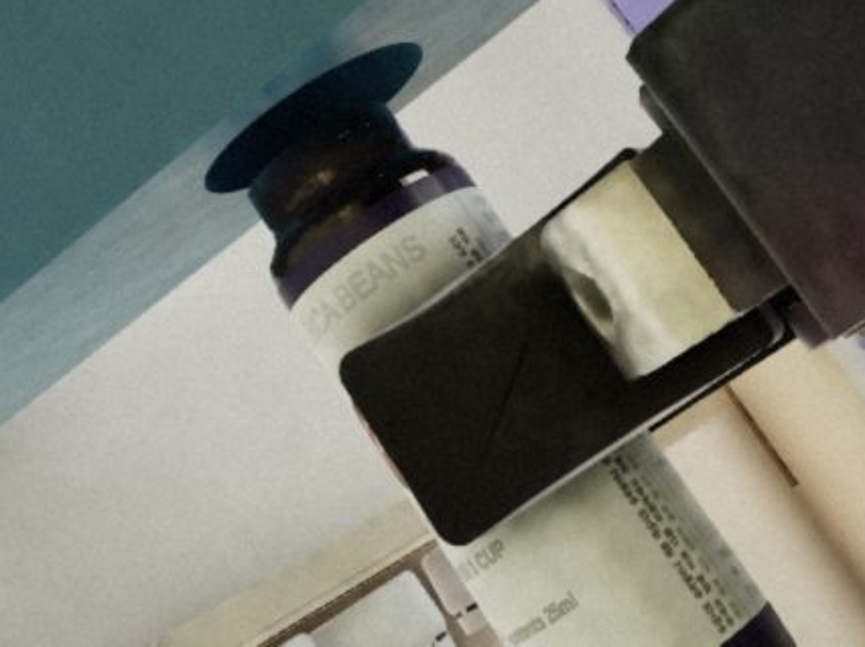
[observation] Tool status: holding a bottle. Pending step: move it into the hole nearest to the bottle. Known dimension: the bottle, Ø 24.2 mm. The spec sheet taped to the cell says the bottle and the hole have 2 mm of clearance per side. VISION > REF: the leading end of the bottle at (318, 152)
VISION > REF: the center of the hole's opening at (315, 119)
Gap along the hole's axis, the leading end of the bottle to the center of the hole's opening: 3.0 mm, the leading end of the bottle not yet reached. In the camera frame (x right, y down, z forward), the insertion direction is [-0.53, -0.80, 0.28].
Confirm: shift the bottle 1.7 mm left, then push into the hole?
Not yet. That move goes the wrong way. Move the bottle 1.7 mm right. Then slide it straight in.
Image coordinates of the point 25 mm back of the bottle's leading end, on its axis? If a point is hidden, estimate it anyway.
(447, 343)
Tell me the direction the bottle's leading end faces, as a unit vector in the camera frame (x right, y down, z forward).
[-0.54, -0.79, 0.29]
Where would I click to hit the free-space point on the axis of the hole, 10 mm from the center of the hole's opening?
(364, 195)
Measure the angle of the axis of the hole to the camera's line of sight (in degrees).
75
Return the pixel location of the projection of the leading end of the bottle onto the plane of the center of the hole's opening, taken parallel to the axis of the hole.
(303, 130)
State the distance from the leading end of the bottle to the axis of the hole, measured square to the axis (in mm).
2.0
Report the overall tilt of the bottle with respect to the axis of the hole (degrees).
1
